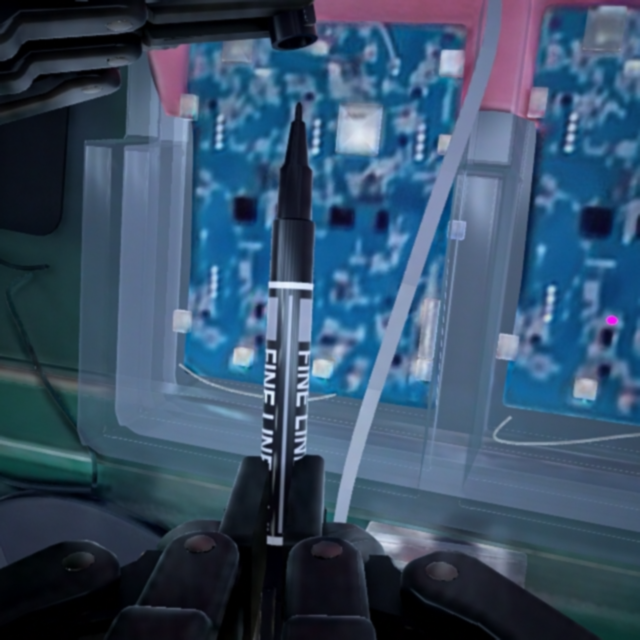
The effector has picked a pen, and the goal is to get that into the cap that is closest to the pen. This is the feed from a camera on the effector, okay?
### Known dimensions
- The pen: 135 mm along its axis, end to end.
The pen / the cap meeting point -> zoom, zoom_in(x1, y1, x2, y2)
zoom_in(160, 0, 430, 270)
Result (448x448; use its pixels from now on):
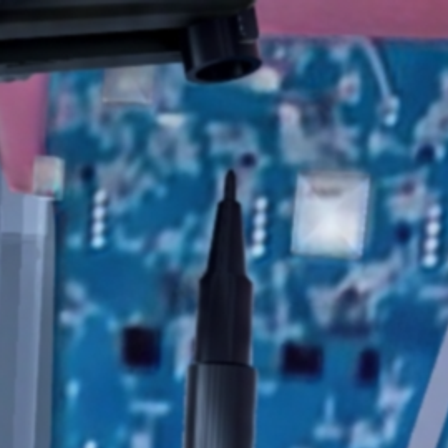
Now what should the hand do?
Swing the pen's back end 12° to the right and 4° further from the camera, pivoting on its leading end. Move the pen 8.8 mm further from the camera. Then slide it straight in.
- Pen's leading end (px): [231, 170]
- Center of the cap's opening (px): [223, 69]
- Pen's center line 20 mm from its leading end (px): [224, 320]
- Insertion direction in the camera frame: [-0.16, -0.98, -0.08]
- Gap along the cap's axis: 15.7 mm
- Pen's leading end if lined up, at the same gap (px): [241, 182]
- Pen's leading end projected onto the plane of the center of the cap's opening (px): [211, 50]
